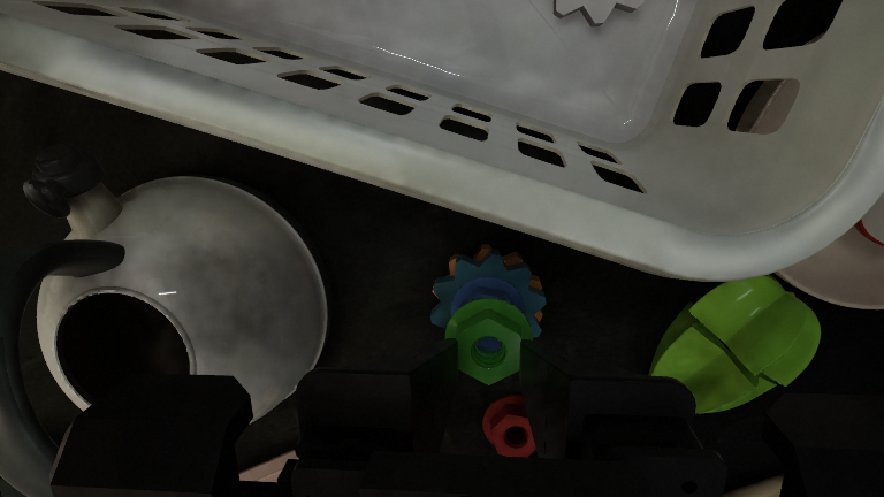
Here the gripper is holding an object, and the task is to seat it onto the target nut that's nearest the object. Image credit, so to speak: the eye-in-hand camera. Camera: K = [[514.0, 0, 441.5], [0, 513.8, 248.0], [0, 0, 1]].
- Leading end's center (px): (488, 337)
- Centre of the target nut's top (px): (487, 322)
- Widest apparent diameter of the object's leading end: 88 px
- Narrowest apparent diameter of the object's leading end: 79 px
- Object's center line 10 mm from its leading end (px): (488, 349)
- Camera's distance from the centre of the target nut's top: 22.6 cm
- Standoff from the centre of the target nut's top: 22 mm
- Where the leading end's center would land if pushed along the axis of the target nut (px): (488, 315)
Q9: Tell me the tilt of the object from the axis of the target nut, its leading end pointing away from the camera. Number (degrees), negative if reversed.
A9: -1
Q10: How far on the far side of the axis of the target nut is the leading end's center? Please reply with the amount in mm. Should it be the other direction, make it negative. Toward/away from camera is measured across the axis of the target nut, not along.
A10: -3
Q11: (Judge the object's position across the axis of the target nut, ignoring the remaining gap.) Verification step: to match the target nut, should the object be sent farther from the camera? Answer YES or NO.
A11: YES
